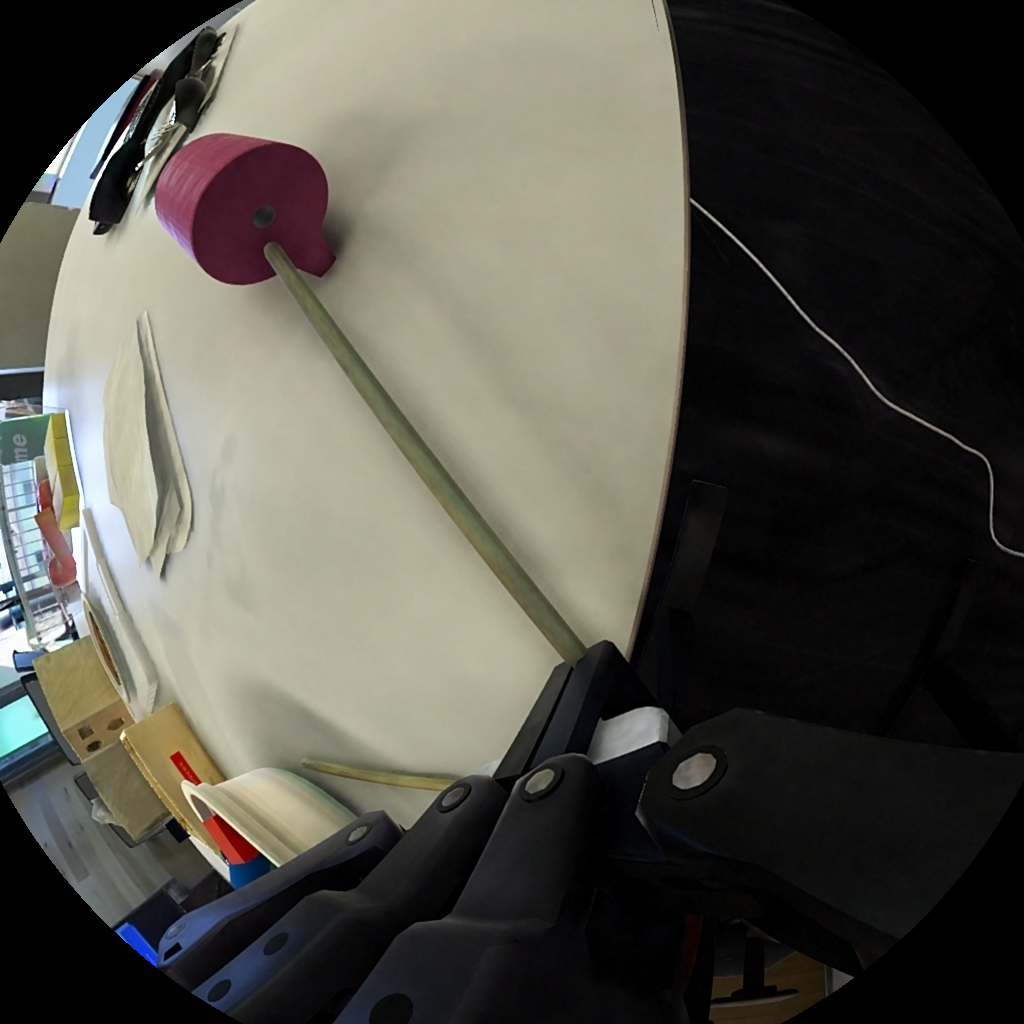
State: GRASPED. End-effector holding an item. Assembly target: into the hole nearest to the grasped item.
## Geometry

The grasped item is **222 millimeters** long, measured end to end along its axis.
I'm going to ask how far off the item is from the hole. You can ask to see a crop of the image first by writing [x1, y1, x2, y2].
[230, 180, 340, 290]
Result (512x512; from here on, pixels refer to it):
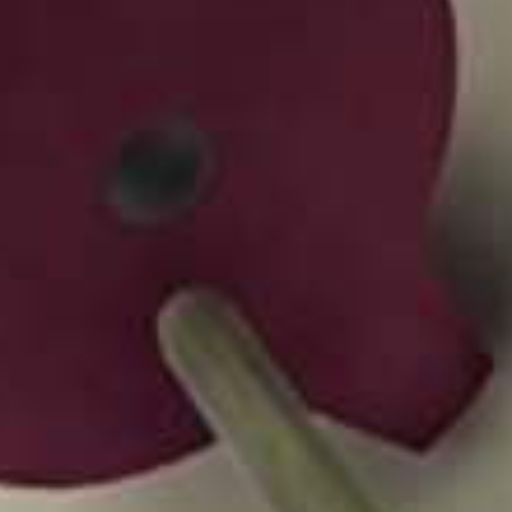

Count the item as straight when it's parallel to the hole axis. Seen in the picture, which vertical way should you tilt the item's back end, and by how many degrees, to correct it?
Up, 12°

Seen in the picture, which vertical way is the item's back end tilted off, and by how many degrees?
Down, 12°

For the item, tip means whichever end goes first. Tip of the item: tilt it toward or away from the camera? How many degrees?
Away, 5°

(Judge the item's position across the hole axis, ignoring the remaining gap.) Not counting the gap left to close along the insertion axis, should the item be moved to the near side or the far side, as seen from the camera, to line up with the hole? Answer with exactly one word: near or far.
near

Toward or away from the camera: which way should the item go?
Toward the camera
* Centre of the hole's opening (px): (157, 170)
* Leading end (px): (184, 309)
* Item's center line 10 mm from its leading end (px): (243, 396)
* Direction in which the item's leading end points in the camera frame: [-0.61, -0.79, -0.02]
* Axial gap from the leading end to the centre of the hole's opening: 2.4 mm
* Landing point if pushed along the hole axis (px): (168, 298)
